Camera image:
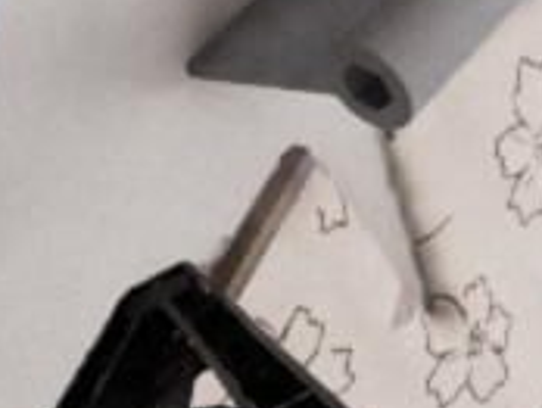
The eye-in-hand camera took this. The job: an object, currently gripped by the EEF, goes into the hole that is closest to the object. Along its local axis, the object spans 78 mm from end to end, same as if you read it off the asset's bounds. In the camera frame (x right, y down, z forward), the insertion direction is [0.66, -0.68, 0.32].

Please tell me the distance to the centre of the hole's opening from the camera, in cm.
21.7 cm
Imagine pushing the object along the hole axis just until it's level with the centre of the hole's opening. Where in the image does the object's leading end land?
(369, 83)
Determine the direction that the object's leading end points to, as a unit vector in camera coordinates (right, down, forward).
[0.45, -0.73, 0.52]
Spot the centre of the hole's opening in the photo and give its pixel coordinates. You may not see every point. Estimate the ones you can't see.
(366, 87)
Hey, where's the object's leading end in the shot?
(301, 154)
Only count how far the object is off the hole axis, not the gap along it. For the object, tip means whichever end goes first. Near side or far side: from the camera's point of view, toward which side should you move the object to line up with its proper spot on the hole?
Far side
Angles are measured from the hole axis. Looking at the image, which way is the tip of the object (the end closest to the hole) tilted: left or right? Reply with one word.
left
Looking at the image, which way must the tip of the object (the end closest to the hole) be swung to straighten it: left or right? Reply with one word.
right
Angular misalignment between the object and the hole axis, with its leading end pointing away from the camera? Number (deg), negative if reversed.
+13
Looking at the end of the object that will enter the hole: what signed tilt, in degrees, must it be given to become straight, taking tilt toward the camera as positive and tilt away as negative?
13°
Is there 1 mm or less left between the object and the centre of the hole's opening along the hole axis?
no
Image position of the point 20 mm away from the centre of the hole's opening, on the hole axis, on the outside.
(300, 155)
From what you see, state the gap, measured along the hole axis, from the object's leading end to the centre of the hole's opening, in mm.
20.5 mm
